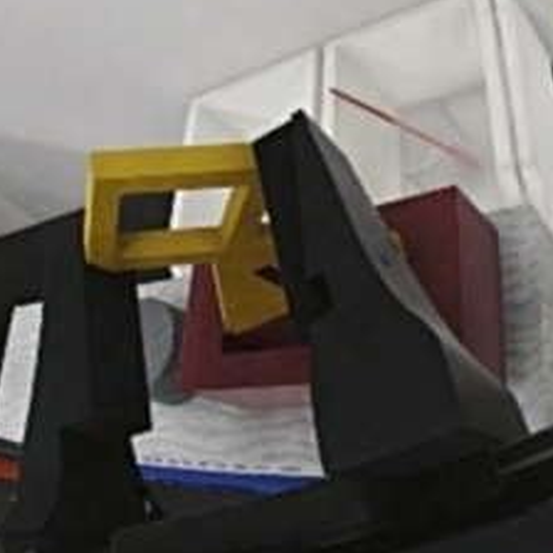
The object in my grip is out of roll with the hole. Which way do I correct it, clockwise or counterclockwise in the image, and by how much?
Clockwise, by 17°.
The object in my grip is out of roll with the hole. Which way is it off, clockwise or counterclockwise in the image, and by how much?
Counterclockwise, by 17°.
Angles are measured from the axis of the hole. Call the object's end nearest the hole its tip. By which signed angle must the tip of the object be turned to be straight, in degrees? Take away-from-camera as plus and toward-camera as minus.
-9°
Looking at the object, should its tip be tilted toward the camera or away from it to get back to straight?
toward
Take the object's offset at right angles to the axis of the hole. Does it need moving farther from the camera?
Yes.
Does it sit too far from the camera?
No.
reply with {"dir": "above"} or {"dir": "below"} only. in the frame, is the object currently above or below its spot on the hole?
{"dir": "above"}
